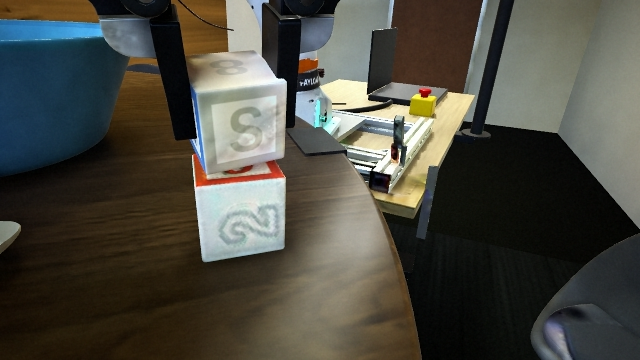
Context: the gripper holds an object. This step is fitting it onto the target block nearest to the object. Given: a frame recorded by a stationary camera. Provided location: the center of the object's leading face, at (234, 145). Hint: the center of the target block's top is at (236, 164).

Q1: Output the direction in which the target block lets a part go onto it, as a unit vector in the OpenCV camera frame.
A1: [-0.04, 0.90, 0.43]

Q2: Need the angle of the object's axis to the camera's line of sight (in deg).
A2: 56

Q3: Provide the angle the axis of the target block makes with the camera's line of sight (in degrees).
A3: 67

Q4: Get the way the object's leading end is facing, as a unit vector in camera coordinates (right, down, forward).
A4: [-0.10, 0.77, 0.63]

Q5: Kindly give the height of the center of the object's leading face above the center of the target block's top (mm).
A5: 4.4

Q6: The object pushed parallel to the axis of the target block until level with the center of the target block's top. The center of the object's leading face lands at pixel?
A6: (235, 156)

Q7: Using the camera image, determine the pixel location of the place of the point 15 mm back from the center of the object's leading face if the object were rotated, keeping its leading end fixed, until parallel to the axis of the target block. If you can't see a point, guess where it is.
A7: (231, 105)

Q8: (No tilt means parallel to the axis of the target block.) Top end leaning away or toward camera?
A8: toward

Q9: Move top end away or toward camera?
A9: away

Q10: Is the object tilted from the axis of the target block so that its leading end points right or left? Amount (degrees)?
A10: 1° left

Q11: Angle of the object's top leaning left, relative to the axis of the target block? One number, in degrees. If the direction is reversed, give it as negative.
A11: -1

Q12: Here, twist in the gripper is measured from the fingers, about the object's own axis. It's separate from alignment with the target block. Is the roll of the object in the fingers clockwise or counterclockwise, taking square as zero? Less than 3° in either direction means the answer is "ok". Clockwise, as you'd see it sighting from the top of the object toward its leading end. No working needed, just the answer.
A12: counterclockwise

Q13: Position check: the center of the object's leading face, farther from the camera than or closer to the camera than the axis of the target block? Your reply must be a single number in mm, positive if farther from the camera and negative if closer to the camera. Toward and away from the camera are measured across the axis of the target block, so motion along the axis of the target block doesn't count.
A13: 7.6

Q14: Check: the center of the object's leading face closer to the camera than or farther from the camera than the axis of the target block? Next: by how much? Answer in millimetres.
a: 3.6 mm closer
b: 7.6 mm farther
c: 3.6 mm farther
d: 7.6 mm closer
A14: b

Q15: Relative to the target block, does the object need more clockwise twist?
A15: Yes.

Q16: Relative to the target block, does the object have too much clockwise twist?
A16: No.
